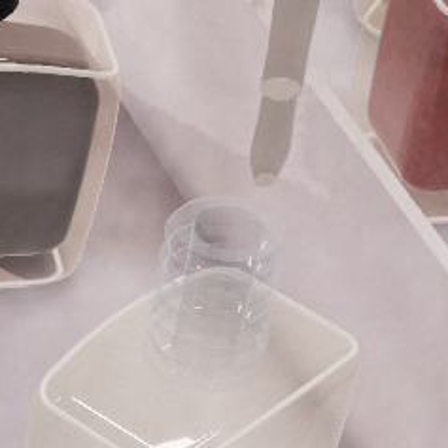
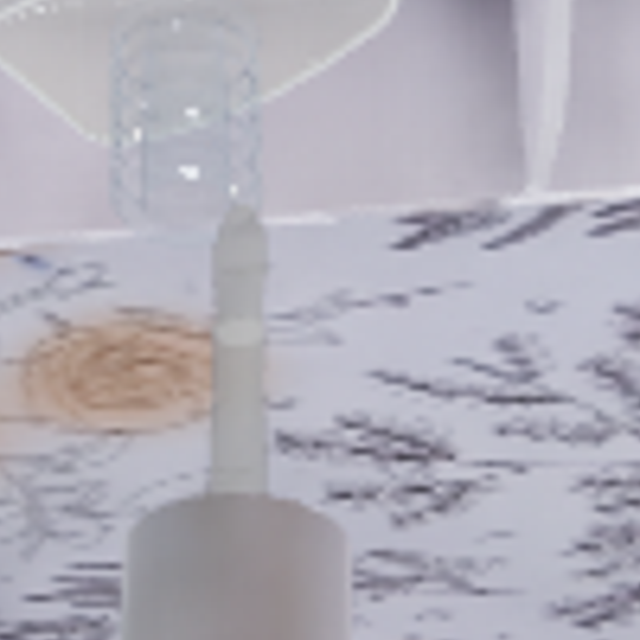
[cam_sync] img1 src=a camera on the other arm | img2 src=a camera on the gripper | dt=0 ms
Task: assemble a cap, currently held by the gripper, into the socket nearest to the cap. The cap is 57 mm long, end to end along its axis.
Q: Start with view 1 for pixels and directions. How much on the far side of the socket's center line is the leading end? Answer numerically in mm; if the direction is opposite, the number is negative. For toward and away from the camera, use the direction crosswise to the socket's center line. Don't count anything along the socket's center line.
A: 4.4
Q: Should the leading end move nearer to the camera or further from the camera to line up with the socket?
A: nearer
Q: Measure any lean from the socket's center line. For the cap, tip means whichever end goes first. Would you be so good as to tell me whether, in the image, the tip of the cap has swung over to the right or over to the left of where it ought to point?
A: It has swung 2° over to the right.
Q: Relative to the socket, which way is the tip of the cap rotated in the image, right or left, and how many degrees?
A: Right, 2 degrees
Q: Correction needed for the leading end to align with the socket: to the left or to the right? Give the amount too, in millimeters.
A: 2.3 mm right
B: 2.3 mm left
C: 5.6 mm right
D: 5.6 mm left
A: B
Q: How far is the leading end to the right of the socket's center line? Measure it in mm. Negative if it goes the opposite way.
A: 2.3
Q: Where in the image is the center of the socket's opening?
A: [228, 227]
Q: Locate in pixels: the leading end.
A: [264, 179]
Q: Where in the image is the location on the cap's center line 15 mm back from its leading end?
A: [289, 41]
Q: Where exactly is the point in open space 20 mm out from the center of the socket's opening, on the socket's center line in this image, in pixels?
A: [267, 44]
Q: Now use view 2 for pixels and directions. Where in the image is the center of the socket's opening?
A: [187, 207]
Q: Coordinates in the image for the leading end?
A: [240, 213]
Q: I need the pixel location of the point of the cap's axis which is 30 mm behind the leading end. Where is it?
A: [236, 586]
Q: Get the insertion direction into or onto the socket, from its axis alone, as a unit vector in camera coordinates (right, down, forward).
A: [-0.01, -0.93, 0.35]
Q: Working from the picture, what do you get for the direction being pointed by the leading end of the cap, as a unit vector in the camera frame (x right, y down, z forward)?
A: [0.01, -0.93, 0.36]
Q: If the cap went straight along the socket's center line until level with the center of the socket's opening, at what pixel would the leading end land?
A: [239, 180]
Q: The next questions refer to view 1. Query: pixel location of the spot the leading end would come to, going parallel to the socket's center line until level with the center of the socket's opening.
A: [259, 204]
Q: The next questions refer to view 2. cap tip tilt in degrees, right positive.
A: 2
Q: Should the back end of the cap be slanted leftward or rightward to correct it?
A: It should be slanted rightward.
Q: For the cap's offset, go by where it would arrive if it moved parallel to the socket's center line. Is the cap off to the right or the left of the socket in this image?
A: The right
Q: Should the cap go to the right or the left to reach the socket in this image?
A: The left
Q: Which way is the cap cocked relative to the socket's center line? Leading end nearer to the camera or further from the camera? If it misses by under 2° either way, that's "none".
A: none
